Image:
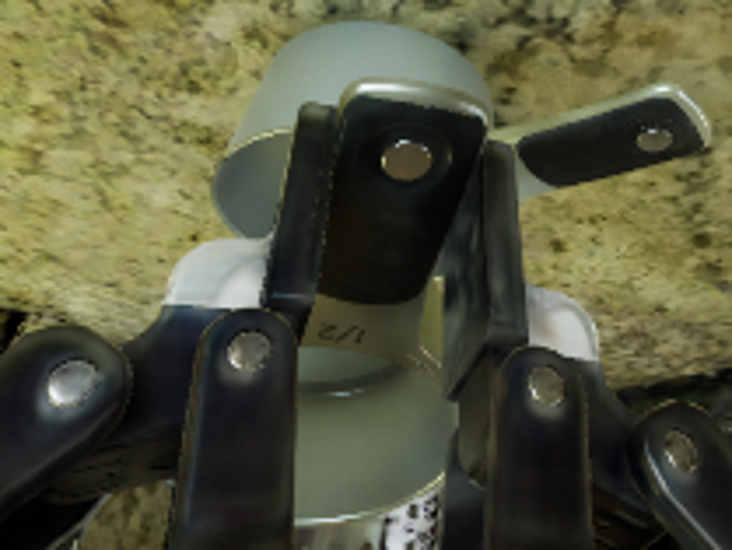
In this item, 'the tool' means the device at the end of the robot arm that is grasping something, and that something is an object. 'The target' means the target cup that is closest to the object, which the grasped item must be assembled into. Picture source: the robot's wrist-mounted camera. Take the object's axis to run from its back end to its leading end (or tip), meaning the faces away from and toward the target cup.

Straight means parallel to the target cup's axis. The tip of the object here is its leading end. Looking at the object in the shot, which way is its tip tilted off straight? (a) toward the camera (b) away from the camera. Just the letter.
b
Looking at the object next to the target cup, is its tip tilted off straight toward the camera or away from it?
Its tip is tilted off away from the camera.
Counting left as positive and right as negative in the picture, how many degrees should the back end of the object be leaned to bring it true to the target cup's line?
6°
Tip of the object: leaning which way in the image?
Left
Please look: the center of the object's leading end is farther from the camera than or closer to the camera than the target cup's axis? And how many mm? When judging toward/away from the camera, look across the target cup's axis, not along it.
Closer, 1.9 mm
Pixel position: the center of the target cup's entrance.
(355, 216)
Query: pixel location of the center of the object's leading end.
(320, 315)
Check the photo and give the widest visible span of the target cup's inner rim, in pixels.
284 px
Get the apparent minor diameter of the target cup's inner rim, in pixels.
147 px
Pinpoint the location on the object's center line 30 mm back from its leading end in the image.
(309, 427)
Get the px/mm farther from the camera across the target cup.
1.7
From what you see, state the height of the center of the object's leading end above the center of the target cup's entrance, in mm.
31.2 mm
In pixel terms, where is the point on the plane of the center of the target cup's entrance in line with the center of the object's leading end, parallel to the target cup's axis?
(343, 211)
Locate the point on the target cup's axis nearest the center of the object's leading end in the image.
(333, 320)
